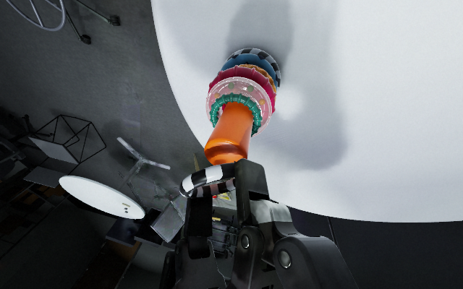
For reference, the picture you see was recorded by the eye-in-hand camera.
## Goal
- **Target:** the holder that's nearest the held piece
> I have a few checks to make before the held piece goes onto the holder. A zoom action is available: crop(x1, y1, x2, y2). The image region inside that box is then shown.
crop(140, 120, 270, 250)
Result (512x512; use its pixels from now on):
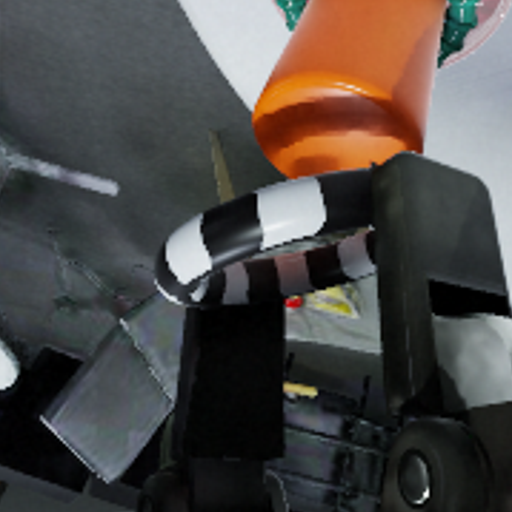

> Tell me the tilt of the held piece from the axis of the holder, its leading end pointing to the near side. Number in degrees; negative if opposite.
16

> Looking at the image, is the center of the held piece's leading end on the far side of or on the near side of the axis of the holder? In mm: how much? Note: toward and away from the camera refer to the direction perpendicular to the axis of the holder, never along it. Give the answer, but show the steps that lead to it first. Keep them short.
Leading end at (308, 218), holder at (333, 147)
Gap along the axis ≈ 20.4 mm
Pushed straight on, it lands at (332, 146)
Its miss has a component of 0.2 px to the near side
Scale that way ≈ 2.86 px/mm
Offset = 0.2 / 2.86 = 0.1 mm
=> 0.1 mm to the near side

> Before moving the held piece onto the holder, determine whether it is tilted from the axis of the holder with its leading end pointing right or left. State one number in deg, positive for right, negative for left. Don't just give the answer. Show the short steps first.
Leading end at (308, 218)
10 mm back along its center line: (319, 267)
If it were straight, that would be at (294, 260)
The difference has a component of 25.4 px right
At about 5.15 px/mm, that's 25.4 / 5.15 = 4.9 mm
Its rear end leans asin(4.9 / 10) = 29° that way, so its leading end points left
=> -29

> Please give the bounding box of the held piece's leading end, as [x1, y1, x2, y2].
[162, 161, 443, 262]

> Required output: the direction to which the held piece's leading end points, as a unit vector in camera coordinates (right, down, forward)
[-0.24, -0.87, 0.43]

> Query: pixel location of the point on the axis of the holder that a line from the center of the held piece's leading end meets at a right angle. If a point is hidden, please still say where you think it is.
(309, 219)
